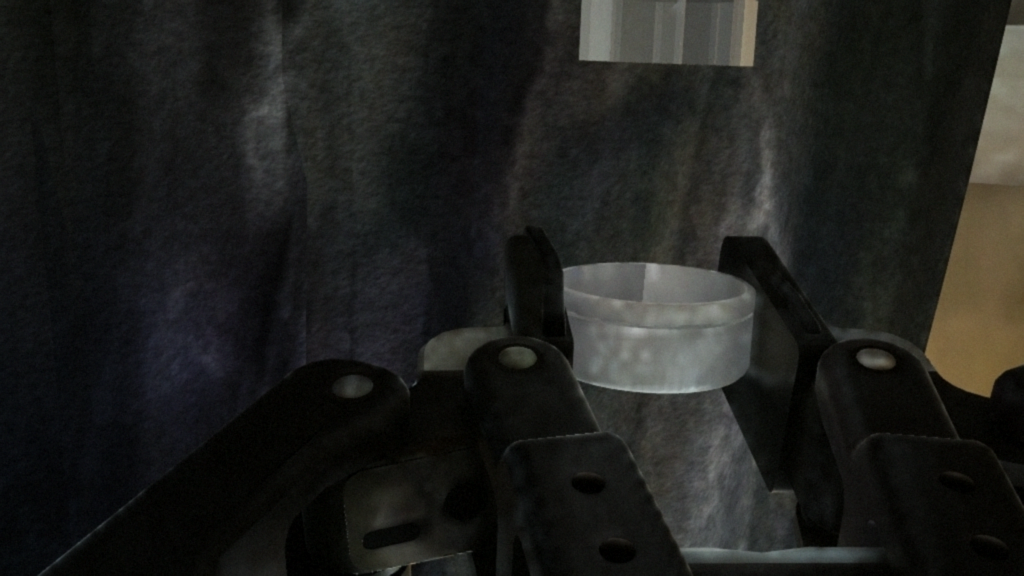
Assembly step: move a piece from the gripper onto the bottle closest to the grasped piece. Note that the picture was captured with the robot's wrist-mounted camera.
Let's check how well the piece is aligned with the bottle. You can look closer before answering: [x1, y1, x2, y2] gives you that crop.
[430, 0, 930, 500]
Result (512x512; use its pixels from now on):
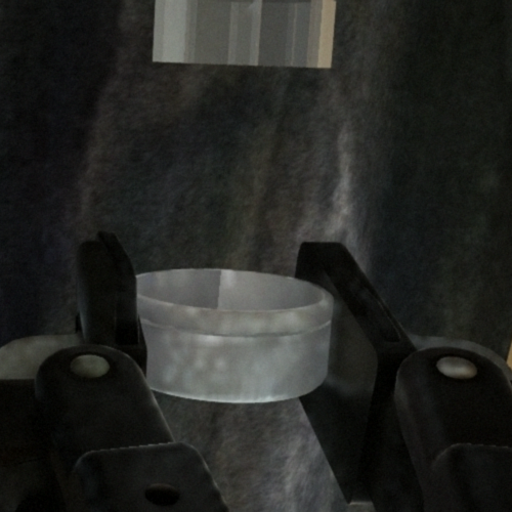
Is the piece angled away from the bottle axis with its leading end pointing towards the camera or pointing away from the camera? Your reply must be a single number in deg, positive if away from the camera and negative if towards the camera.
-1
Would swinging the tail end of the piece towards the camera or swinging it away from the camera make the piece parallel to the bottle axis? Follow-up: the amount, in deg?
towards, 1°
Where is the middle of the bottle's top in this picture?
(242, 65)
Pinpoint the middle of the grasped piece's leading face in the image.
(226, 288)
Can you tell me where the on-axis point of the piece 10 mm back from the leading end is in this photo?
(222, 359)
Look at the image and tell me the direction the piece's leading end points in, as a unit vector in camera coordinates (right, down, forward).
[0.03, -0.98, -0.21]
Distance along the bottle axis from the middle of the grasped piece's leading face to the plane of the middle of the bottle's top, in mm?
29.8 mm
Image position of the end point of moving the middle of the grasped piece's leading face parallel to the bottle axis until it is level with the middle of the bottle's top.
(239, 65)
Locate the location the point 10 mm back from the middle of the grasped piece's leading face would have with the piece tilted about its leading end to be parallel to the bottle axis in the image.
(222, 359)
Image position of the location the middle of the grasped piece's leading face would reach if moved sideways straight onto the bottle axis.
(228, 287)
